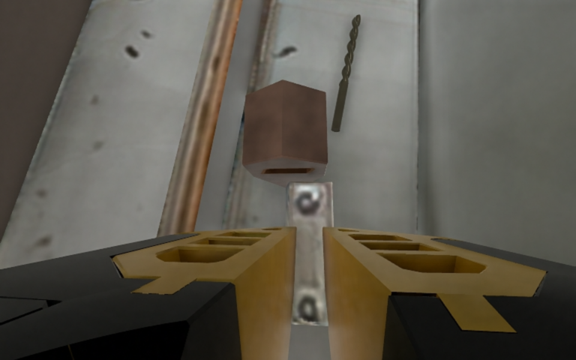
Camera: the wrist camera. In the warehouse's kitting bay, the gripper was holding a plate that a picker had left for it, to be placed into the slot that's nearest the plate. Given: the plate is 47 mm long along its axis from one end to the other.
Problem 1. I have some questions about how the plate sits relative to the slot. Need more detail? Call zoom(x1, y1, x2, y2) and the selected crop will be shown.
zoom(210, 120, 440, 350)
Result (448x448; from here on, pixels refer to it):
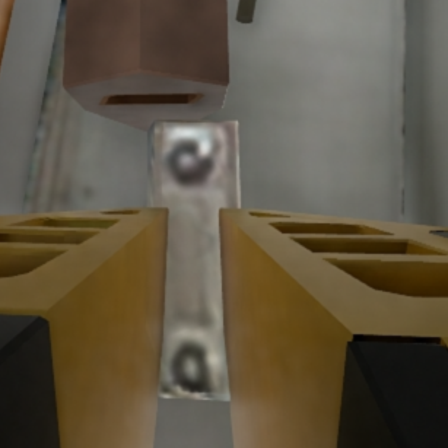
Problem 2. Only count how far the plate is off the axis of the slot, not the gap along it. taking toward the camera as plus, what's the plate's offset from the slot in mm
+3.5 mm
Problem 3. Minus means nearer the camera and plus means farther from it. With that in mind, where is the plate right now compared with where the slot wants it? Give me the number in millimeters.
-3.5 mm
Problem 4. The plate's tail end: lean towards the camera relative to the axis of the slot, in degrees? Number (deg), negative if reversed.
1.3
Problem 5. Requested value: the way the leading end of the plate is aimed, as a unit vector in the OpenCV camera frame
[0.01, -0.97, 0.24]
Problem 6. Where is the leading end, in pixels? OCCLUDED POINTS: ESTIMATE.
[191, 120]
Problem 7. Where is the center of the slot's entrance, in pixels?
[149, 99]
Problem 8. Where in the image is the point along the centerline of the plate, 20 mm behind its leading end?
[192, 232]
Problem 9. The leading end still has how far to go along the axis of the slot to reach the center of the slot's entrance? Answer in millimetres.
5.0 mm
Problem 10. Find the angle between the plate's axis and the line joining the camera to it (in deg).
76.8
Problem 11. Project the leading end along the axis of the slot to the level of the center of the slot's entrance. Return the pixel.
[191, 94]
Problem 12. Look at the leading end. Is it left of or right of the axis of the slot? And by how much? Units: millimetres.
8.0 mm right
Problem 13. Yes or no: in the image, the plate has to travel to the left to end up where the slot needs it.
Yes
